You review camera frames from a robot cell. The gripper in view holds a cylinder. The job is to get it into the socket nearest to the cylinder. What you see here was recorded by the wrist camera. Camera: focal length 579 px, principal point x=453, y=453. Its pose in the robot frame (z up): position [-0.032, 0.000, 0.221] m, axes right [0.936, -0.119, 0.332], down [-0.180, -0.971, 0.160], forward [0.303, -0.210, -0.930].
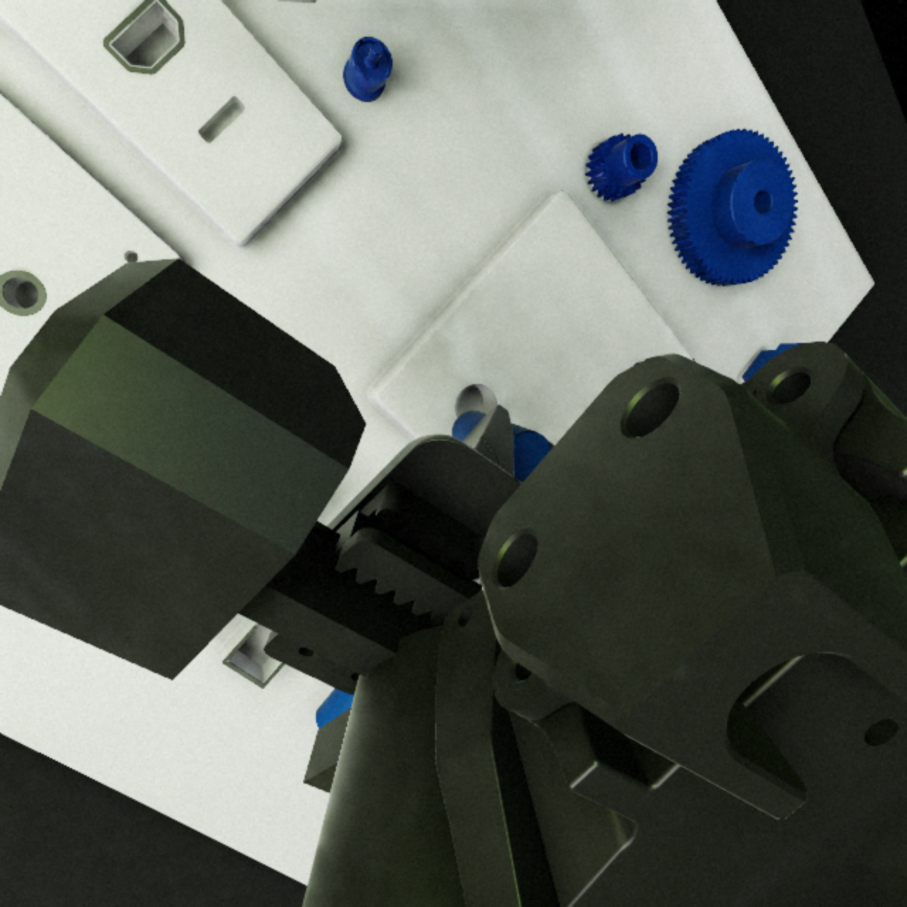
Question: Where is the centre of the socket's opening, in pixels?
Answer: x=476, y=406
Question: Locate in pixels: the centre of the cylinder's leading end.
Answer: x=472, y=432
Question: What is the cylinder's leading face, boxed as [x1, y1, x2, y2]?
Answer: [451, 410, 492, 453]
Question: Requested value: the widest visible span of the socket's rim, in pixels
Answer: 45
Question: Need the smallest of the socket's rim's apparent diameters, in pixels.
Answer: 41
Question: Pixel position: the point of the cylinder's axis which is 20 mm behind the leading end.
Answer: x=491, y=441
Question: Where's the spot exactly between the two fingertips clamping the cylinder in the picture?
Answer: x=510, y=432
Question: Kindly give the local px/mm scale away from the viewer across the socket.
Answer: 2.5
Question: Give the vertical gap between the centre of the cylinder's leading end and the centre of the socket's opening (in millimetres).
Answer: 4.5
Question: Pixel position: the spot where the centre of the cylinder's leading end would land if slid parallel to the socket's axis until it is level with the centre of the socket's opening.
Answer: x=467, y=430
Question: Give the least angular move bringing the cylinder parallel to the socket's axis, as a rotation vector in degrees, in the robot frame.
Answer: [-1, 2, 0]
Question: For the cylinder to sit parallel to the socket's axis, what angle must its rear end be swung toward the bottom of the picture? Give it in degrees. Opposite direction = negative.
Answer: -2
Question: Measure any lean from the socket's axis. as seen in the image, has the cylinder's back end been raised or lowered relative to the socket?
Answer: it's been lowered.
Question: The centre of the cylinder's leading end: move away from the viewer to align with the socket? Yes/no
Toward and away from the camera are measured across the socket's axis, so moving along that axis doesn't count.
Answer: yes
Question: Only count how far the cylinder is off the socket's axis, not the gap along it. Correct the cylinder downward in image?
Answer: No
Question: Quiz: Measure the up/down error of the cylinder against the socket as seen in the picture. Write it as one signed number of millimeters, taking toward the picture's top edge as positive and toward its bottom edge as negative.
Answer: -9.5 mm
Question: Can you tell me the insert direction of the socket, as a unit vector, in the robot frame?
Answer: [0.00, 0.00, -1.00]
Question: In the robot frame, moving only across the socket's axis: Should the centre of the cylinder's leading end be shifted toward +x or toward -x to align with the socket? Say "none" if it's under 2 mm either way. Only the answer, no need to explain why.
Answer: +x
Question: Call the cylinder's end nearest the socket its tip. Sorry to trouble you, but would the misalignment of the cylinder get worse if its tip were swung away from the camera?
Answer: Yes
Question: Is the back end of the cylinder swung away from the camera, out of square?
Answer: No
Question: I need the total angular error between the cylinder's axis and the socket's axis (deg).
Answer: 3
